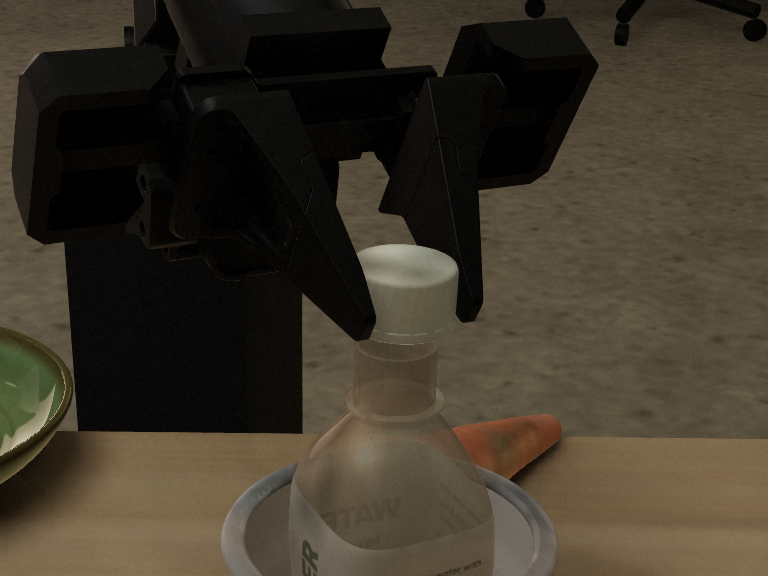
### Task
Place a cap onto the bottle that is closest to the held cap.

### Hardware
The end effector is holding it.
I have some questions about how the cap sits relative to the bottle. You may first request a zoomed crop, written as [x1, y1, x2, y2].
[290, 230, 460, 400]
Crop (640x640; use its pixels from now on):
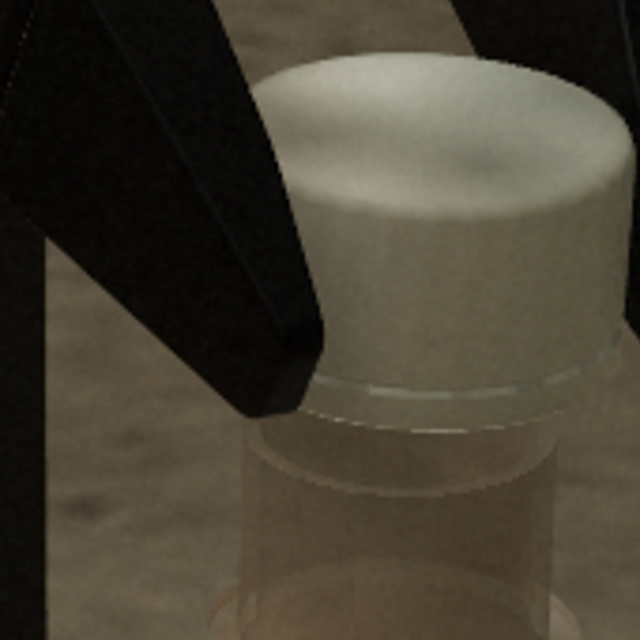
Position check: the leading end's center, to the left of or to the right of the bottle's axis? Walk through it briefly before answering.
Leading end at (416, 345), bottle at (400, 425)
Gap along the axis ≈ 4.0 mm
Pushed straight on, it lands at (415, 390)
Its miss has a component of 14.7 px right
Scale that way ≈ 12.66 px/mm
Offset = 14.7 / 12.66 = 1.2 mm
Answer: right
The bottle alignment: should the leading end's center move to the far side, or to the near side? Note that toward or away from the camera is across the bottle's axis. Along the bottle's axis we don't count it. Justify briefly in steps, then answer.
Leading end at (416, 345), bottle at (400, 425)
Gap along the axis ≈ 4.0 mm
Pushed straight on, it lands at (415, 390)
Its miss has a component of 35.9 px to the far side
Scale that way ≈ 5.37 px/mm
Offset = 35.9 / 5.37 = 6.7 mm
Answer: near side
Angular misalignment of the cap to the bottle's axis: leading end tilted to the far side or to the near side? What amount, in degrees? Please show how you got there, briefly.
If it were straight, the cap would be seen about 66° from end-on
It's seen about 65° from end-on
Its upper end leans 66 - 65 = 1° to the near side, so its leading end points to the far side
Answer: far side, 1 deg
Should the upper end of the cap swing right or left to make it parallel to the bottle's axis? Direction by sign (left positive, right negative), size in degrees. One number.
2
